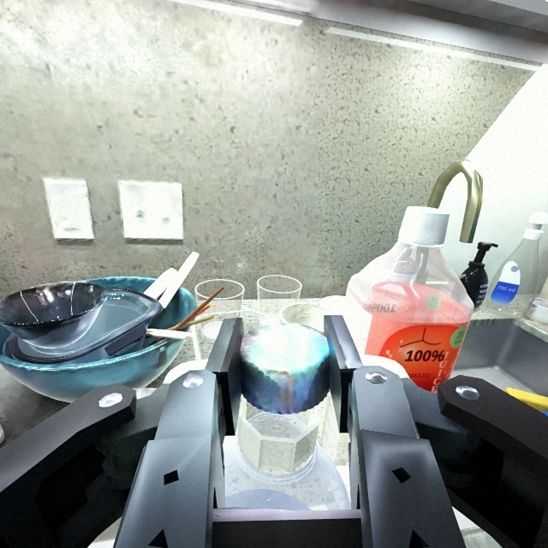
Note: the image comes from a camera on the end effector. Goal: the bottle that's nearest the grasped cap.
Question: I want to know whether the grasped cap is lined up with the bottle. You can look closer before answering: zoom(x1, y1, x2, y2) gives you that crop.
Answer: zoom(190, 320, 360, 490)
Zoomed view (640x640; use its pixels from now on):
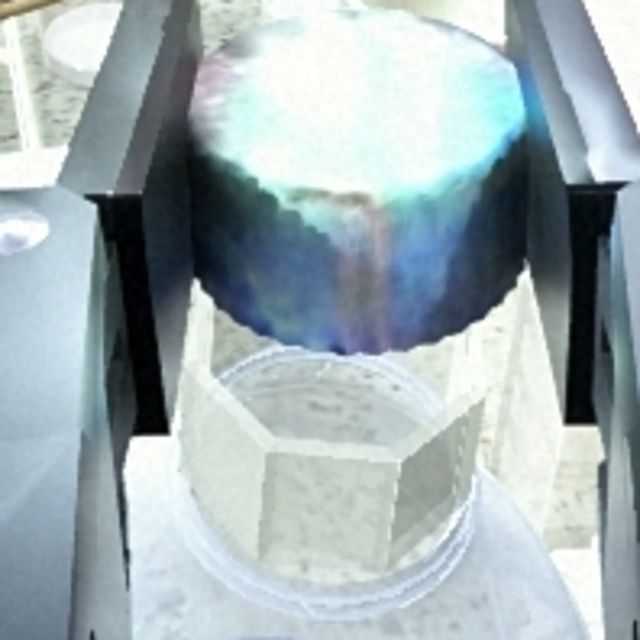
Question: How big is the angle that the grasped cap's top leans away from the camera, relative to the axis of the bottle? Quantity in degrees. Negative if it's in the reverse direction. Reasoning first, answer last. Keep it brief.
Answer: If it were straight, the grasped cap would be seen about 50° from end-on
It's seen about 52° from end-on
Its top leans 52 - 50 = 2° away from the camera, so its leading end points towards the camera
So: 2
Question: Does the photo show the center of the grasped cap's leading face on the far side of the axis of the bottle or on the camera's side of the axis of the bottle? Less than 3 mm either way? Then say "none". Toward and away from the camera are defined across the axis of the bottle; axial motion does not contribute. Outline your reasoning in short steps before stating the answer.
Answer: Leading end at (356, 229), bottle at (337, 332)
Gap along the axis ≈ 3.4 mm
Pushed straight on, it lands at (353, 256)
Its miss has a component of 77.4 px away from the camera
Scale that way ≈ 7.62 px/mm
Offset = 77.4 / 7.62 = 10.2 mm
So: far side
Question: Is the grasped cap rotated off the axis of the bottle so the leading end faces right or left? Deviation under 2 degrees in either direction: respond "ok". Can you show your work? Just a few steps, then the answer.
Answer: Leading end at (356, 229)
10 mm back along its center line: (355, 141)
If it were straight, that would be at (366, 144)
The difference has a component of 11.5 px left
At about 10.51 px/mm, that's 11.5 / 10.51 = 1.1 mm
Its top leans asin(1.1 / 10) = 6° that way, so its leading end points right
So: right
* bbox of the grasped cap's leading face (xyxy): [185, 130, 528, 358]
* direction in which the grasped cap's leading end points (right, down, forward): [0.03, 0.95, 0.32]
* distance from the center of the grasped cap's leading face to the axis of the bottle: 10.2 mm
